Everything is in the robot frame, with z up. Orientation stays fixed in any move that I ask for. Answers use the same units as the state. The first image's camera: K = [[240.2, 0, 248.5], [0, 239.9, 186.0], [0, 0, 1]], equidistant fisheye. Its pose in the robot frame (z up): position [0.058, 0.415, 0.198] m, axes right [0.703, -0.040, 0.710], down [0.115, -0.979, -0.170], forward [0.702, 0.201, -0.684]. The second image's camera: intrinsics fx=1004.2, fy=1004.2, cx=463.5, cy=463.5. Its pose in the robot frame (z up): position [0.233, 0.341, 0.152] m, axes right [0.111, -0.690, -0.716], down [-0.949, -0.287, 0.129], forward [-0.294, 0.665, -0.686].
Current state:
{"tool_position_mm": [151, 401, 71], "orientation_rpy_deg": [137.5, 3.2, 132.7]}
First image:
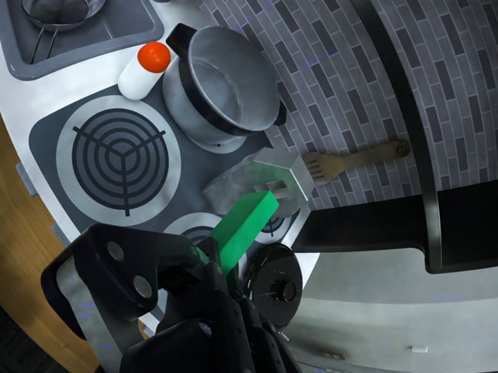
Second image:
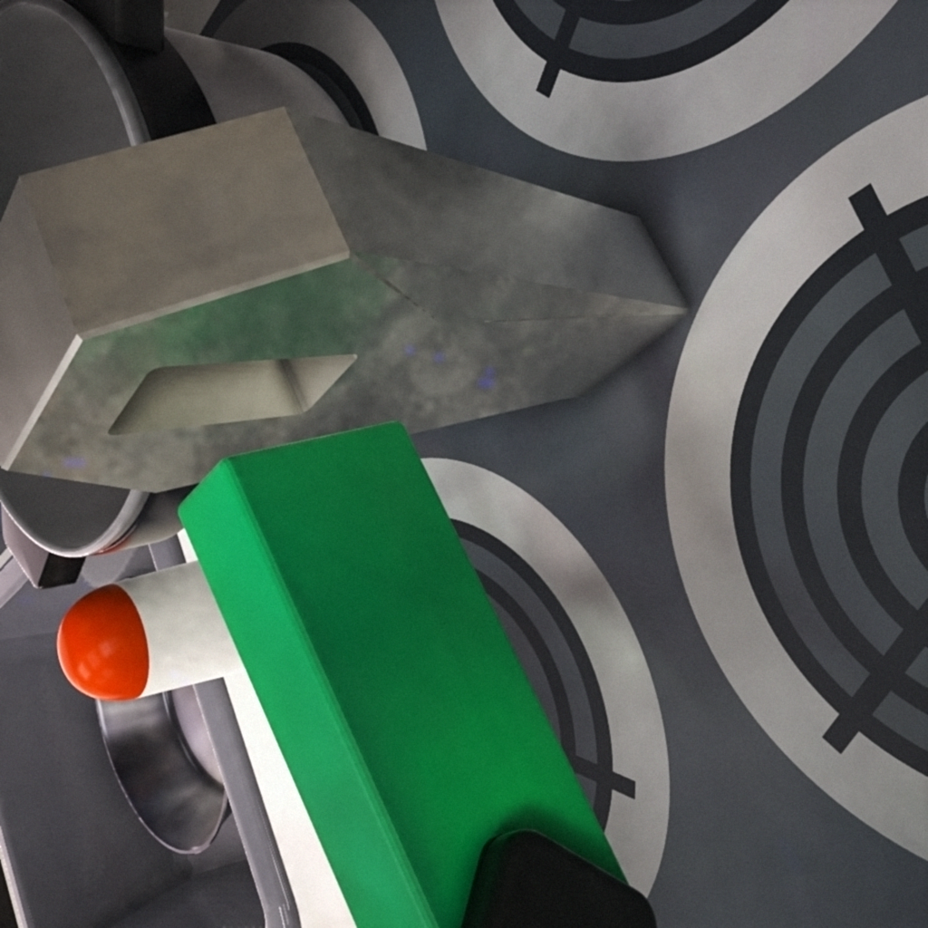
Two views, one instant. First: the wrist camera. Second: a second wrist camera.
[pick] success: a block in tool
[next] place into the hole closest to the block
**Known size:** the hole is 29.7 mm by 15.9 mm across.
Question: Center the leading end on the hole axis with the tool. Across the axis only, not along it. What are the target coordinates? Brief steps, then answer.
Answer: Now at [151, 401, 71]
Move by [1, -1, 5]
x: 151 + 1 = 152
y: 401 - 1 = 400
z: 71 + 5 = 76
Final answer: [152, 400, 76]

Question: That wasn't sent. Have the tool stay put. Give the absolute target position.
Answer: [151, 401, 71]

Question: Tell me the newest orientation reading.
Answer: [137.5, 3.2, 132.7]
